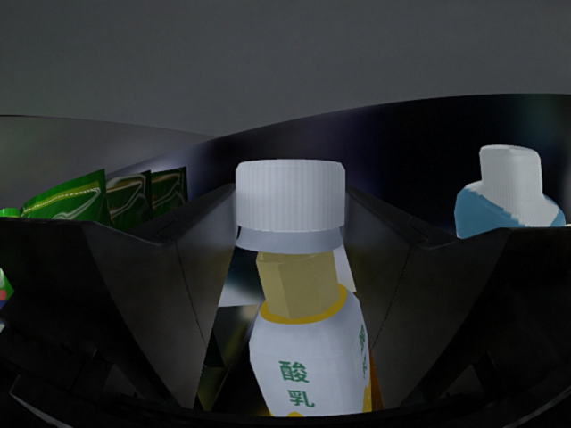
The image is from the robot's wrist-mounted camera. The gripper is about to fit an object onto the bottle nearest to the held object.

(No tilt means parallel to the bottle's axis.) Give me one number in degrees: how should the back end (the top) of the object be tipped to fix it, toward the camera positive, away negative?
+4°
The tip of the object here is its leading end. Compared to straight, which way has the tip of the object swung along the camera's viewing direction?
Toward the camera
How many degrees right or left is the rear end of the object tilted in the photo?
11° right.
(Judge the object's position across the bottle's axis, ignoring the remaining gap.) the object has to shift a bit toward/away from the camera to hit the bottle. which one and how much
away, 11.7 mm
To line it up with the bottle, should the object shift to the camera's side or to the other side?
the other side
